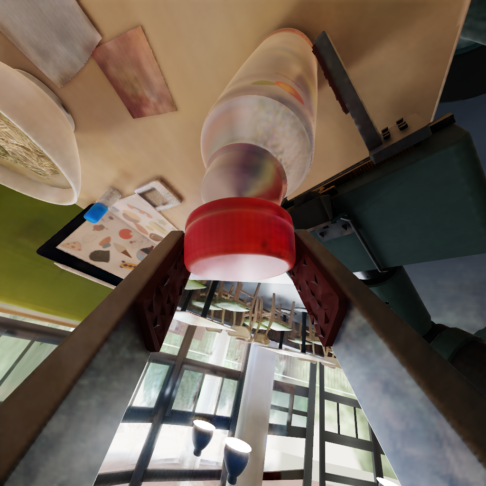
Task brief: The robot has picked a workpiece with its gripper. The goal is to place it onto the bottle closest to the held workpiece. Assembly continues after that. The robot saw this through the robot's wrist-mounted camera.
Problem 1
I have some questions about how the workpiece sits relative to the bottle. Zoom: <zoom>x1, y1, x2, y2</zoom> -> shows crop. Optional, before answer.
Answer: <zoom>170, 150, 330, 310</zoom>
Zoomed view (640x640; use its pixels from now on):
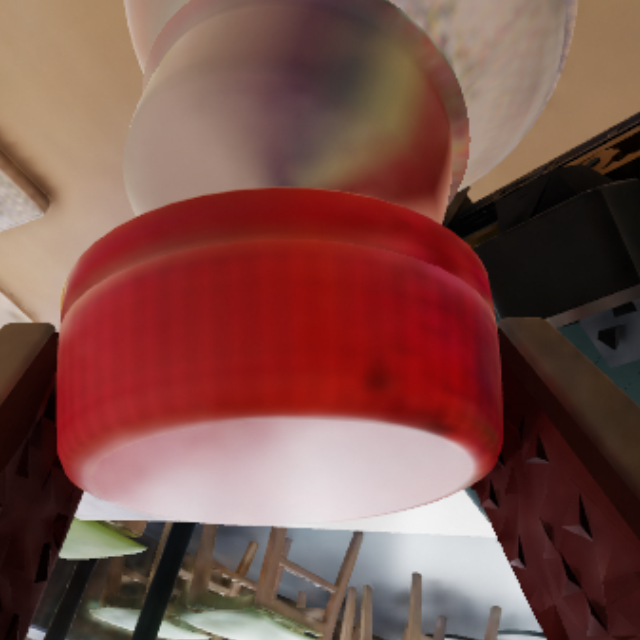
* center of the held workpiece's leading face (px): (278, 316)
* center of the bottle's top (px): (276, 215)
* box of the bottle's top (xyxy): [119, 67, 439, 315]
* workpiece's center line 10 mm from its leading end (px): (280, 409)
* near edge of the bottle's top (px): (316, 79)
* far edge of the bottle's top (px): (249, 306)
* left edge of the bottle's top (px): (119, 161)
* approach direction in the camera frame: [0.23, -0.82, 0.53]
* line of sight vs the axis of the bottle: 47°
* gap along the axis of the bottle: 13.7 mm
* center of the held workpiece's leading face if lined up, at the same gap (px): (243, 310)
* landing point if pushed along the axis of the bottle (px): (308, 220)

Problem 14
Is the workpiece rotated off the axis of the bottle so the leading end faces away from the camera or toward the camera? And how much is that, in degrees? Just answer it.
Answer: toward, 5°

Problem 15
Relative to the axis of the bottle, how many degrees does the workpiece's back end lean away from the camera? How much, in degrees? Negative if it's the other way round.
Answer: 5

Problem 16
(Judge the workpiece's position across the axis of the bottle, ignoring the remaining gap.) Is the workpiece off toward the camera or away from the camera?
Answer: toward the camera

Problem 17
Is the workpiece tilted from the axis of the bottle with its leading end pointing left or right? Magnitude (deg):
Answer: left, 16°

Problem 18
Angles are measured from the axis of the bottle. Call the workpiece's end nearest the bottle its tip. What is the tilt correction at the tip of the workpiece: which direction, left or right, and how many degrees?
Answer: Right, 16°

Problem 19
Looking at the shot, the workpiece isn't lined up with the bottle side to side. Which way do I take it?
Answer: Left

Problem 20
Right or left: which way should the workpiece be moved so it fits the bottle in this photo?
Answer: left
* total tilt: 17°
